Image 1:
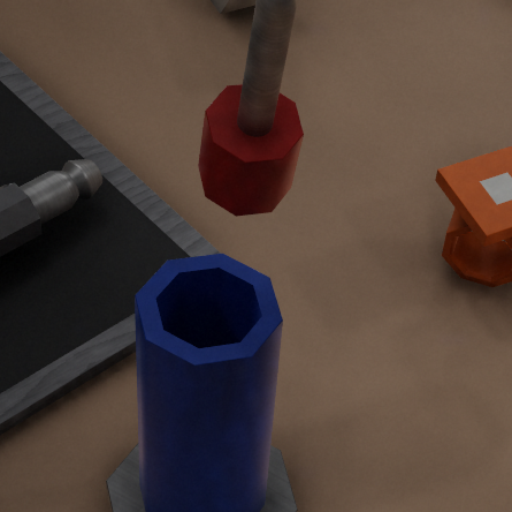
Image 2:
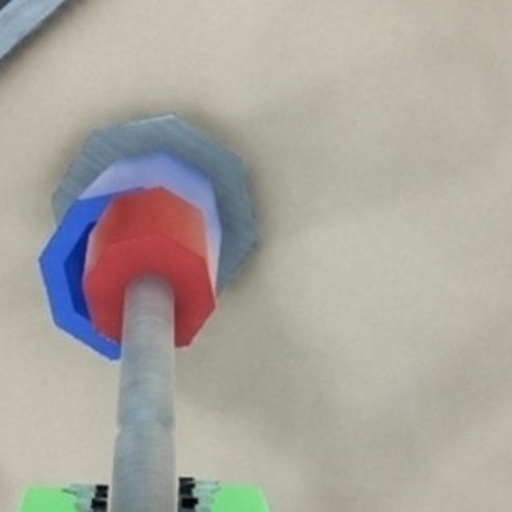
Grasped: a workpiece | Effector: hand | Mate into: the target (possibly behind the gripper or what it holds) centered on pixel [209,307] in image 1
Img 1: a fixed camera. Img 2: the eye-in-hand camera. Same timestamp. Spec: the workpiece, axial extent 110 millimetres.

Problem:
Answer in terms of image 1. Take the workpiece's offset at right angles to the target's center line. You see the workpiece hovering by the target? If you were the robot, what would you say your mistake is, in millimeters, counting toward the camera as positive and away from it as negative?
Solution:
-10.6 mm

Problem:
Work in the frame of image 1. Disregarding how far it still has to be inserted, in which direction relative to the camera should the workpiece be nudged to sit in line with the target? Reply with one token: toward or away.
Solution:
toward

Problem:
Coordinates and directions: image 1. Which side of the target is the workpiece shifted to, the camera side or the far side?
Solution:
The far side, 10.6 mm.

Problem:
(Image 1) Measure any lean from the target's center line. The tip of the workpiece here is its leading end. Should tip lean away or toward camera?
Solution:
toward

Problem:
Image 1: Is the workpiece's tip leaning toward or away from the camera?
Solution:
It's leaning away from the camera.

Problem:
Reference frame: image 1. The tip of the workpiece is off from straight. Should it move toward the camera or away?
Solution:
toward

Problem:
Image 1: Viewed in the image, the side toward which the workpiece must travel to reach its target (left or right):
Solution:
Left

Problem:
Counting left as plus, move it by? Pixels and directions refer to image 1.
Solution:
6.2 mm

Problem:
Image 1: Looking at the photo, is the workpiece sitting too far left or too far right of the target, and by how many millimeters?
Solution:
Too far right, 6.2 mm

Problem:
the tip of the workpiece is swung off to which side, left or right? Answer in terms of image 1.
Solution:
left
